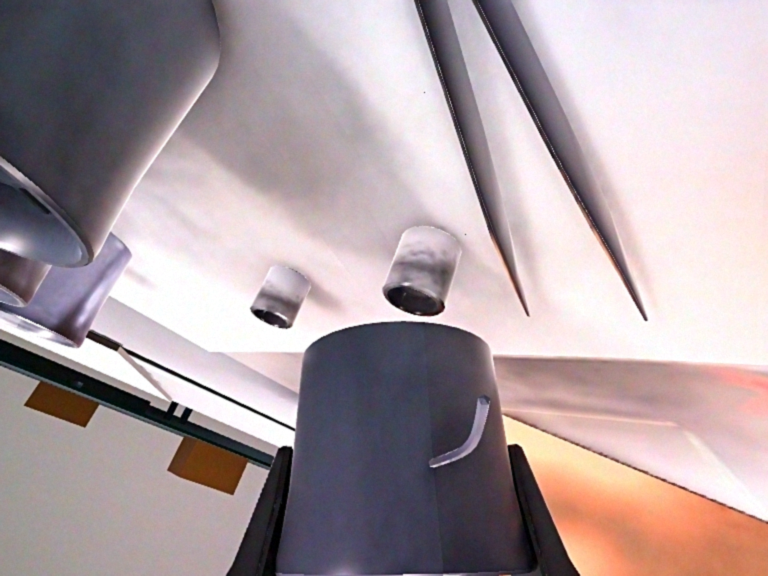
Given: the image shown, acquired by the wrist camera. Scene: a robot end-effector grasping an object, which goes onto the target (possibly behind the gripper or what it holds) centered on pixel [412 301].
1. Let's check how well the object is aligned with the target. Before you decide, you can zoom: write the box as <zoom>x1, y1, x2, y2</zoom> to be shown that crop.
<zoom>140, 146, 570, 576</zoom>
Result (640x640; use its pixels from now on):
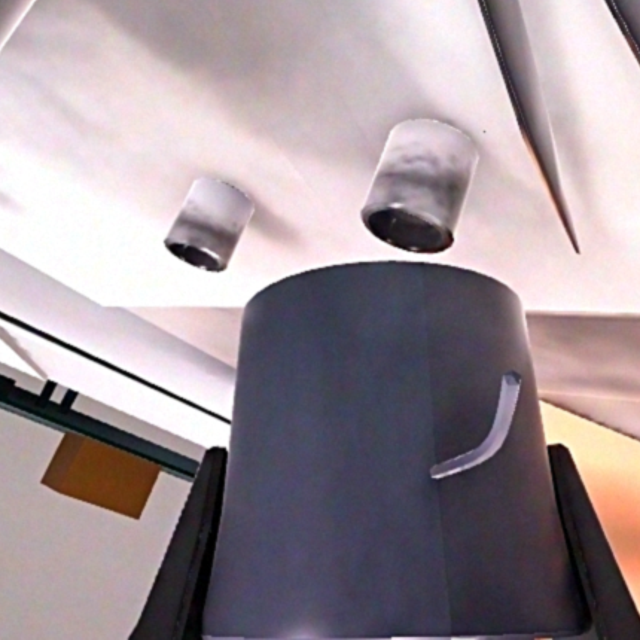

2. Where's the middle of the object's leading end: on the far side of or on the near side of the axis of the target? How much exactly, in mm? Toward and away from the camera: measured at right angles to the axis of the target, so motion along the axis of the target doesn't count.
11.2 mm to the far side

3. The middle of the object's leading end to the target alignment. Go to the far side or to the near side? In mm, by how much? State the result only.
11.2 mm to the near side

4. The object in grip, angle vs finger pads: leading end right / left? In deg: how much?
0°

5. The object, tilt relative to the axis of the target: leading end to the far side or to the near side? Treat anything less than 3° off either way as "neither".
Far side

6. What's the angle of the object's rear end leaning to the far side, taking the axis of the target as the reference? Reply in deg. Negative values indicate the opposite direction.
-5

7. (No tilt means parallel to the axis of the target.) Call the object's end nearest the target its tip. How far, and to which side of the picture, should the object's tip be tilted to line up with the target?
19° to the right

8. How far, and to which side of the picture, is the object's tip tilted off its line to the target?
19° to the left

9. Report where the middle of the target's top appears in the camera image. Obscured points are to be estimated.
[405, 231]

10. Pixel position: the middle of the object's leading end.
[382, 320]

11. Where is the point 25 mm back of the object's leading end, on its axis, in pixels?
[386, 460]

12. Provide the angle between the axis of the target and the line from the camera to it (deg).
65

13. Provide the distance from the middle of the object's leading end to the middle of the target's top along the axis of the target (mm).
13.9

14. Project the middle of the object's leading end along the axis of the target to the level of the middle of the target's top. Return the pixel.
[403, 256]

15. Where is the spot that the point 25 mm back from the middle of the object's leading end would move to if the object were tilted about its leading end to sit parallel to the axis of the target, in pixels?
[338, 453]

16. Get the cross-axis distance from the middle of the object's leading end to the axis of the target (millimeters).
11.3
